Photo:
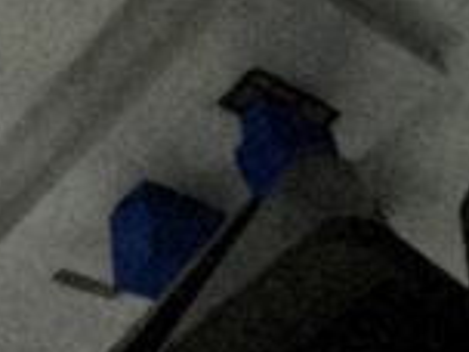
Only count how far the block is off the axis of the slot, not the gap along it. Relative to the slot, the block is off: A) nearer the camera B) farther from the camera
A

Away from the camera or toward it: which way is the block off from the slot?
toward

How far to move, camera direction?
2.5 mm away from the camera.
